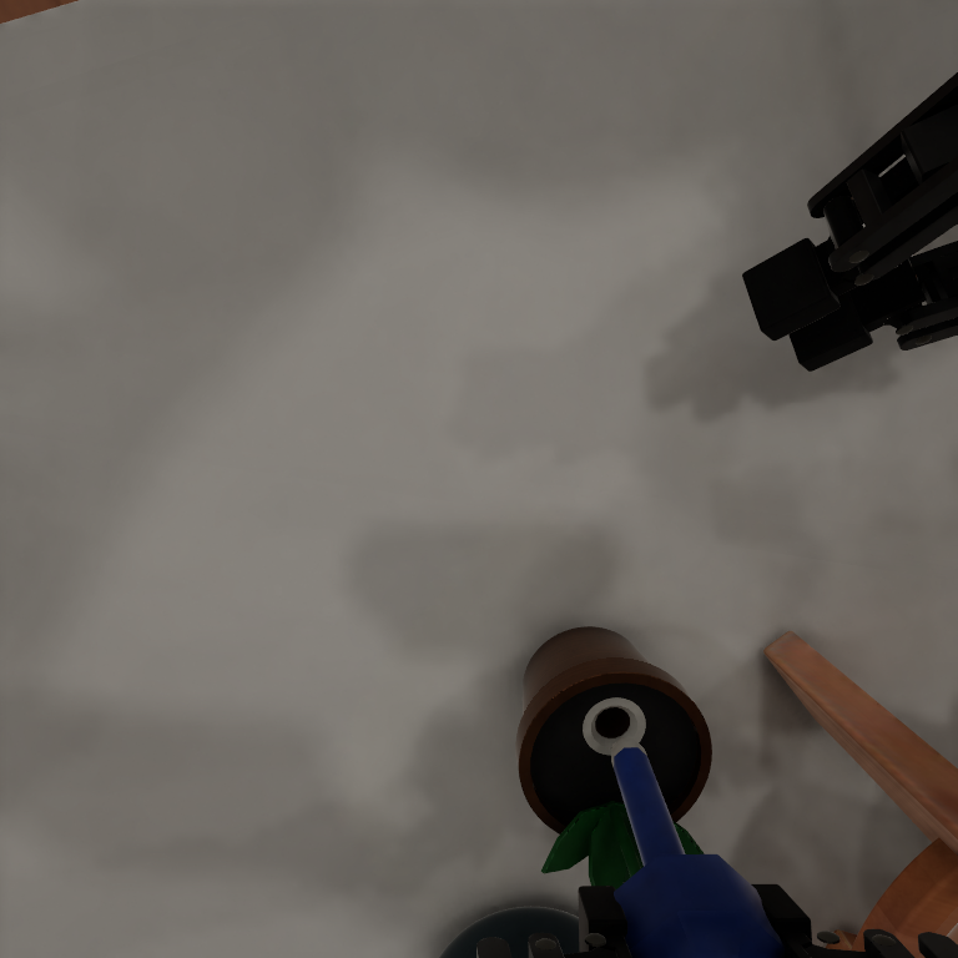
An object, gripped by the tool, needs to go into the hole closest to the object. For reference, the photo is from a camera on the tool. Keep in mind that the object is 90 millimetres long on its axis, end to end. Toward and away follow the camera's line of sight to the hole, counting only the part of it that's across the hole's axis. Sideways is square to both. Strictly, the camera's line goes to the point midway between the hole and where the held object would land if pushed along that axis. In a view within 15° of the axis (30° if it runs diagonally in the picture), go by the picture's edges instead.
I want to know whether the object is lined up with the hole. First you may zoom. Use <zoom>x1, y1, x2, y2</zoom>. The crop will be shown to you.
<zoom>520, 630, 730, 840</zoom>
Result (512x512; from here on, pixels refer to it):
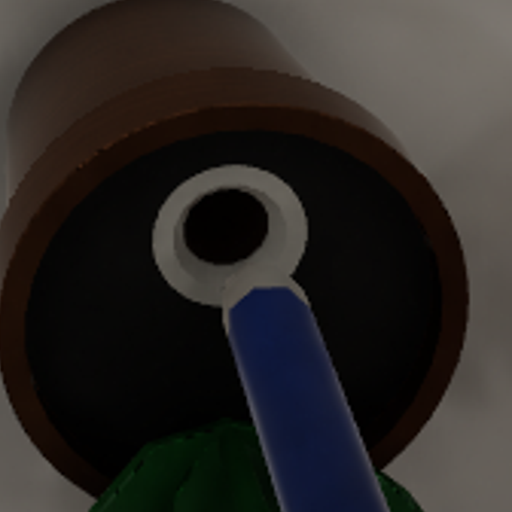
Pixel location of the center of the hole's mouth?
(230, 236)
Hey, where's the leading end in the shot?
(258, 291)
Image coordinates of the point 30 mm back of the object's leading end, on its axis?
(311, 445)
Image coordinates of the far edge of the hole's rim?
(249, 280)
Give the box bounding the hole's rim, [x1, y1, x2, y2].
[177, 188, 282, 284]
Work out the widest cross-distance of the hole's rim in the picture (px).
107 px
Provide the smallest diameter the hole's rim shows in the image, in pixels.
95 px
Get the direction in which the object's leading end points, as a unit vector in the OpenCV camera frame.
[-0.01, -0.22, 0.97]
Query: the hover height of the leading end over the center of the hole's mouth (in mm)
24.2 mm
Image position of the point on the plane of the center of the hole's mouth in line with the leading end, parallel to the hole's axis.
(215, 192)
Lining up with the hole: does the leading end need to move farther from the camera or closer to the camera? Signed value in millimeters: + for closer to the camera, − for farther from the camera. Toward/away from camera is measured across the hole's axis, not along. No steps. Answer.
-7.3
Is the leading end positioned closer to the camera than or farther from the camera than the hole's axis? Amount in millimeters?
Closer, 7.3 mm
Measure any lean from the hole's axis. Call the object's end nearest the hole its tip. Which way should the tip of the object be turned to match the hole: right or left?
Left
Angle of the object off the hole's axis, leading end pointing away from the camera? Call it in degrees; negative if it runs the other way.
1.2
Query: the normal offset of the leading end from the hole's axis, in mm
7.3 mm
